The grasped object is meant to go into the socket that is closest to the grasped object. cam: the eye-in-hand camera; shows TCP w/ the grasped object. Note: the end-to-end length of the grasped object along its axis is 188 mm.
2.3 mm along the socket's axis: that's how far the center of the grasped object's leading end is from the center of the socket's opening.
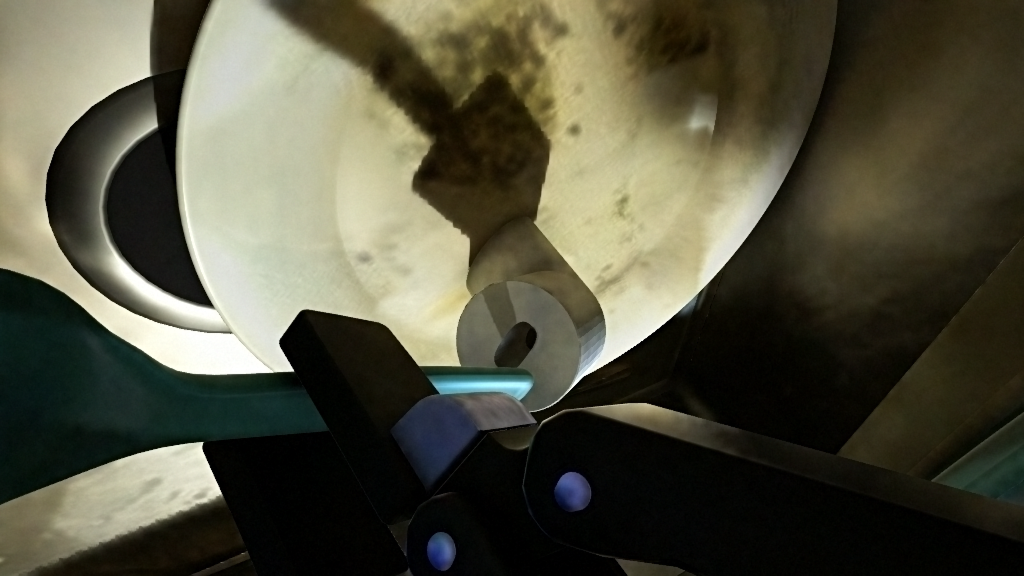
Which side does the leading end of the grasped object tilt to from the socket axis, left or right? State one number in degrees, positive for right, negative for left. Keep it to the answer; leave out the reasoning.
4.2
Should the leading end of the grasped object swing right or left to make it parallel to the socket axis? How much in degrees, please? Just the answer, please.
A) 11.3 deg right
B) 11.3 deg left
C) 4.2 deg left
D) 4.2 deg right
C
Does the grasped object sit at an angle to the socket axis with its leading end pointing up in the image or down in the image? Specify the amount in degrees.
14.7 deg down
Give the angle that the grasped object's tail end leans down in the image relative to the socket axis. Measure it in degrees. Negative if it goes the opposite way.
-14.7
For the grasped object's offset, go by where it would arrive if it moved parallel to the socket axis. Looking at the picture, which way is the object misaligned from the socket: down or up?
Down
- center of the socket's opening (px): (514, 347)
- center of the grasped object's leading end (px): (525, 387)
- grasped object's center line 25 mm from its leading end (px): (489, 389)
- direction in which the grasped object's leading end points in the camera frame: [0.44, 0.14, 0.89]
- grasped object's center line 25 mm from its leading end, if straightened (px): (494, 412)
